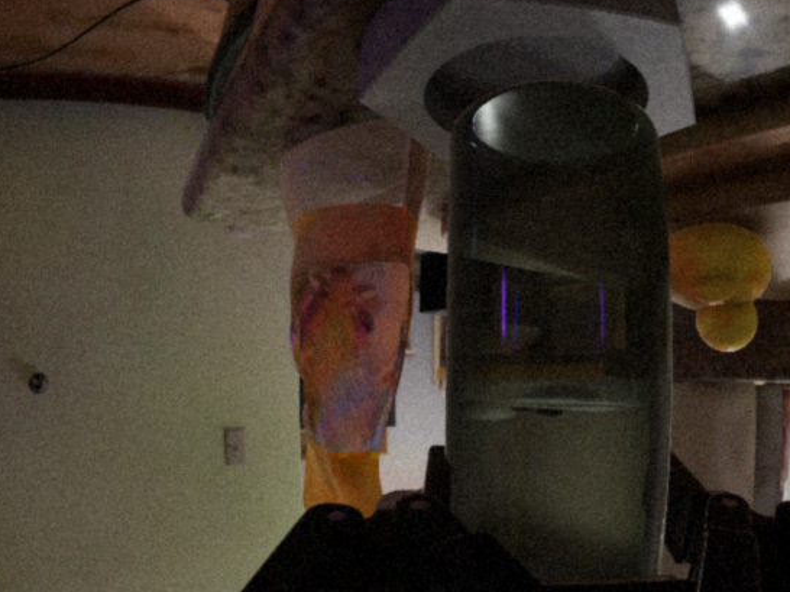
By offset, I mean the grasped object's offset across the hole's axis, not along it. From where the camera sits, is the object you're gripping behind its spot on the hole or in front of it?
Behind

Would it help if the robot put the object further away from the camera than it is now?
No

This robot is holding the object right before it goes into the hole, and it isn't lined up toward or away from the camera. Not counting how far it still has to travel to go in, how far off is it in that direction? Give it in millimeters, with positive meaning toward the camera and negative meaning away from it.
-10.4 mm

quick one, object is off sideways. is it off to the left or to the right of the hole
to the right

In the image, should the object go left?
Yes
